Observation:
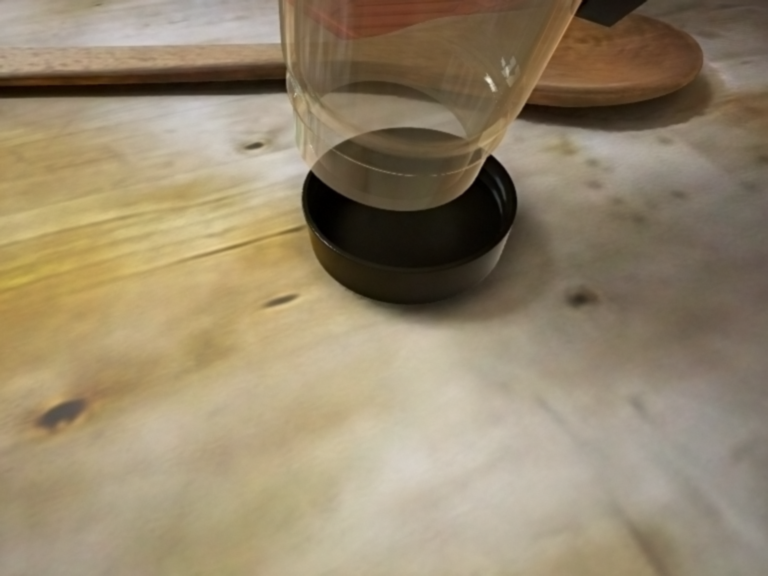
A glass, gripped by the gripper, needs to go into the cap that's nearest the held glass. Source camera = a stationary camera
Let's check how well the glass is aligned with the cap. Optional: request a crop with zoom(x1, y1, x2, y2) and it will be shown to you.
zoom(210, 0, 620, 410)
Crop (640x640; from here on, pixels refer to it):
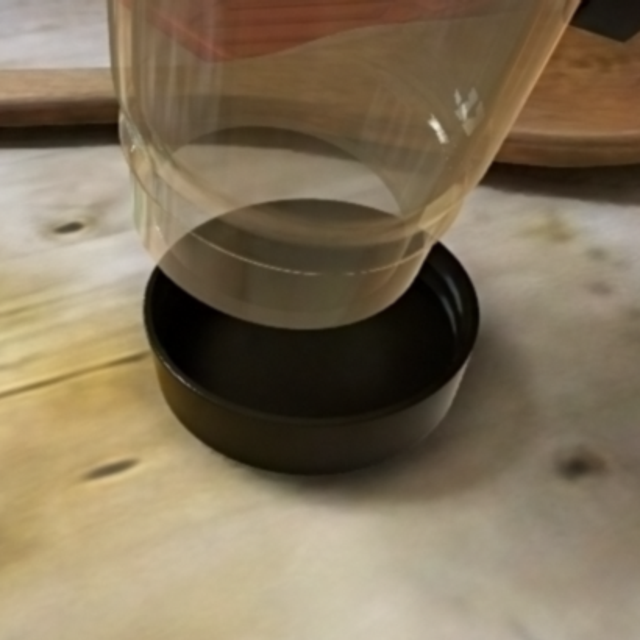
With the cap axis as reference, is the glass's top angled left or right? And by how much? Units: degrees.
right, 10°
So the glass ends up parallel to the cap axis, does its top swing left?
yes
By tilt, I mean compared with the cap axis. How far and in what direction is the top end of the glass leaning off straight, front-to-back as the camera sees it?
7° toward the camera
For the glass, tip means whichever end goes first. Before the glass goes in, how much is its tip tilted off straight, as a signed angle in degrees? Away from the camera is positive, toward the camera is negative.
+7°
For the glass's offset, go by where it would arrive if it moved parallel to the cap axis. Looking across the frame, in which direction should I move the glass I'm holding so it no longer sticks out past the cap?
To the right.
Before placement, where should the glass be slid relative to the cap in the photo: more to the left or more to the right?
It should be slid more to the right.
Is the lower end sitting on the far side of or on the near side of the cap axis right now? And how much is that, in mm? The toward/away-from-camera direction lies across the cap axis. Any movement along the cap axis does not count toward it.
far side, 11.3 mm
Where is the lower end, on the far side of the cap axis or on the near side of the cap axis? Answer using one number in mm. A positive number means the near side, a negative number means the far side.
-11.3
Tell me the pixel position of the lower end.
(282, 211)
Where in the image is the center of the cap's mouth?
(310, 294)
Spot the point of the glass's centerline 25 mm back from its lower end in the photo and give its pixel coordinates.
(322, 38)
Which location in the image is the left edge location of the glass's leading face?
(132, 186)
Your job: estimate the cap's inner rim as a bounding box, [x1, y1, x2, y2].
[152, 201, 470, 418]
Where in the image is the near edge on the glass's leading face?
(273, 327)
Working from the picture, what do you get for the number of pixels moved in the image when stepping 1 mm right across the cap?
6.8
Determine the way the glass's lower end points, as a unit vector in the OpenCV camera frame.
[-0.17, 0.46, 0.87]
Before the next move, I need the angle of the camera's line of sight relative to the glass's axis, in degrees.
50°
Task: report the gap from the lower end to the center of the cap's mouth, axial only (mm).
6.1 mm
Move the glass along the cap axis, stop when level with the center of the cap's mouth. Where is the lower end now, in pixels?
(282, 245)
